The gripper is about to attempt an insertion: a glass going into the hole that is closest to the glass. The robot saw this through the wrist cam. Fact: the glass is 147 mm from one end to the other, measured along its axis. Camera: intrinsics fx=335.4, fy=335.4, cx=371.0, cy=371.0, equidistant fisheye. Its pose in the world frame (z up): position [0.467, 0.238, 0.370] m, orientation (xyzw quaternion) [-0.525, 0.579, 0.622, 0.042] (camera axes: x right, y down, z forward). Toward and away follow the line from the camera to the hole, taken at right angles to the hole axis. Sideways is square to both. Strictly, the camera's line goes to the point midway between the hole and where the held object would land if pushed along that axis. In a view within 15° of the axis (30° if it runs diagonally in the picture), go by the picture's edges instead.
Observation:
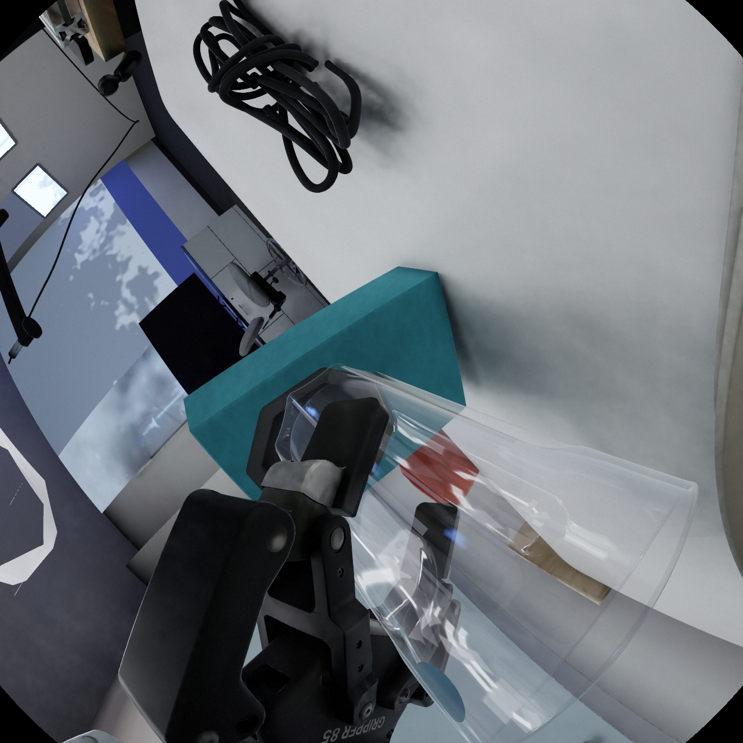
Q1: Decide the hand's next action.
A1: Shift the glass 11 mm left and 8 mm farther from the camera. Then slide it straight in.

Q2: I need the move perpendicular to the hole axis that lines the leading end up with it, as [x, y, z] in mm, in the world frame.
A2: [-7.8, 0.0, 11.3]

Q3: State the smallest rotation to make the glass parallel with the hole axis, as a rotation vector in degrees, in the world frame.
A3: [-1, 0, -2]

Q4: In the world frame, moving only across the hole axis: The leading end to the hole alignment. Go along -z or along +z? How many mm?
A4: 11 mm +z

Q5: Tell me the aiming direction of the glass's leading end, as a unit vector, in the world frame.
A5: [-0.03, 1.00, 0.02]
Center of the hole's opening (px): (327, 446)
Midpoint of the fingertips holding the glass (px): (411, 447)
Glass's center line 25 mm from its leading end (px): (363, 449)
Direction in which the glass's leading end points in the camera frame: [-0.55, -0.29, 0.78]
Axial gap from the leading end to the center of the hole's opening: 3 mm
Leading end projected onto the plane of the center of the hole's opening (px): (334, 423)
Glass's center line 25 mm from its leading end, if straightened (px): (363, 450)
